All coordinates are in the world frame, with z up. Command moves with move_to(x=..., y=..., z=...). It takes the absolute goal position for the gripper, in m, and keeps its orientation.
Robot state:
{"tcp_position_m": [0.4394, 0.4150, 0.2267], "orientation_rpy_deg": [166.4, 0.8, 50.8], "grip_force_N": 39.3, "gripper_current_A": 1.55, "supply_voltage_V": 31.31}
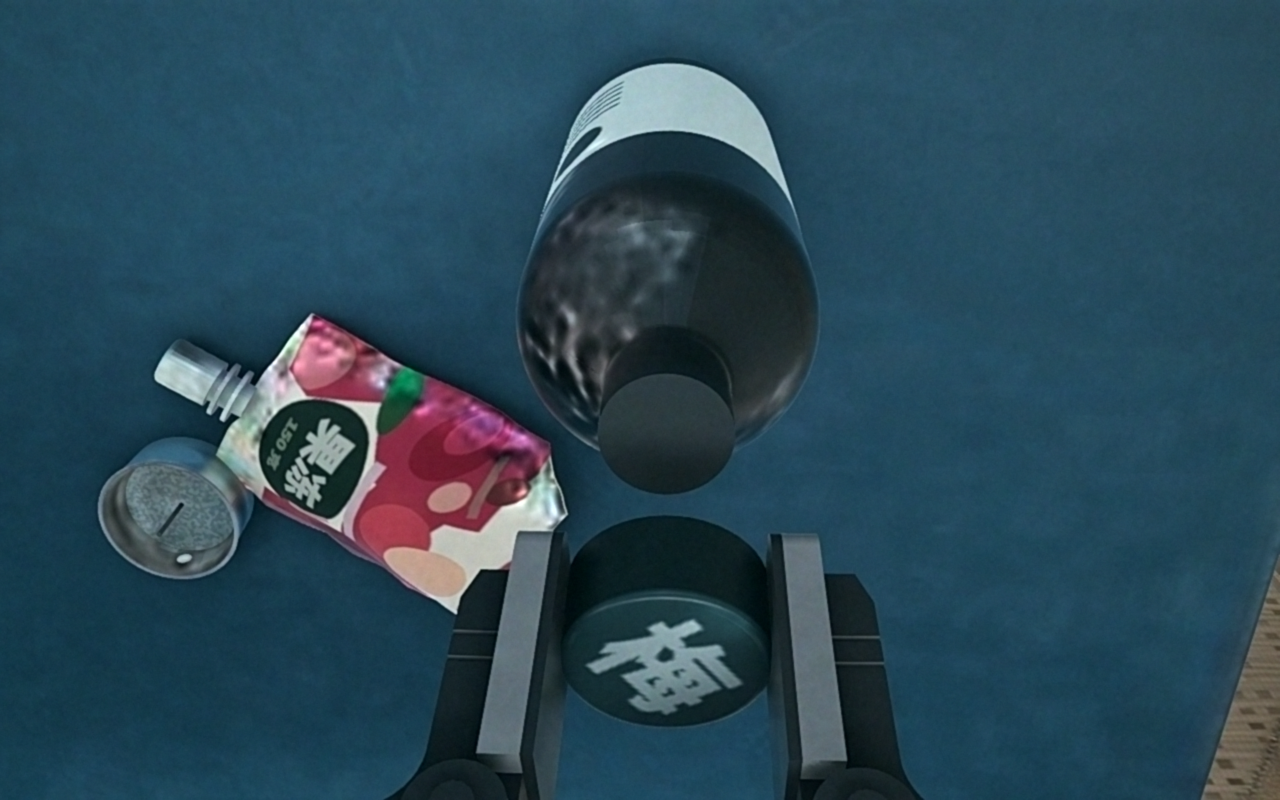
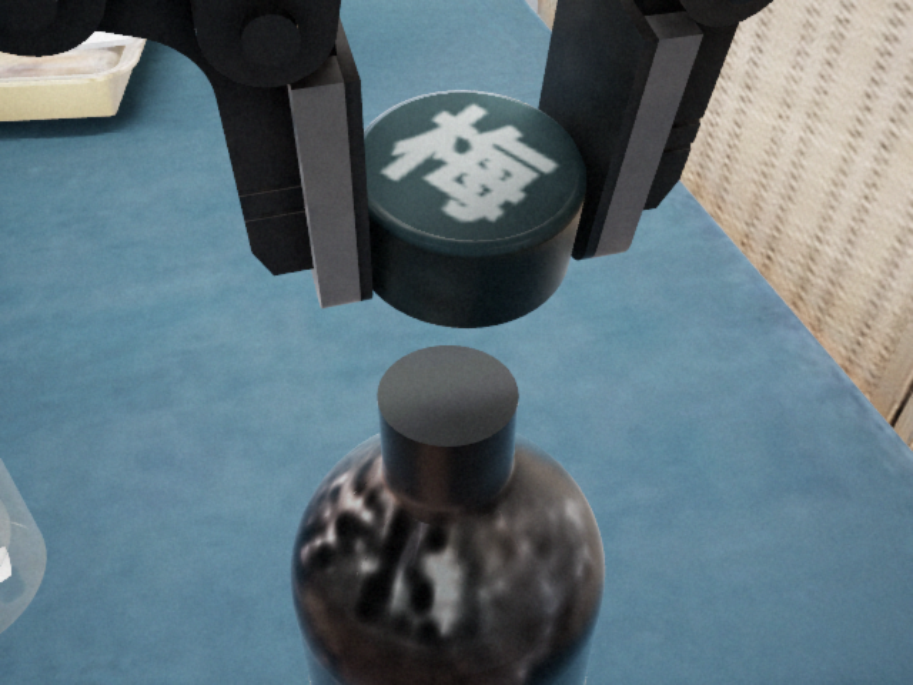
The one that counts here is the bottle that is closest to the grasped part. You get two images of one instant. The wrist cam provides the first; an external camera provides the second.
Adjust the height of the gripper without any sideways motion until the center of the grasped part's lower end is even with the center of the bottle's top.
move_to(x=0.4394, y=0.4150, z=0.1917)
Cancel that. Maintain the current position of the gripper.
move_to(x=0.4394, y=0.4150, z=0.2267)
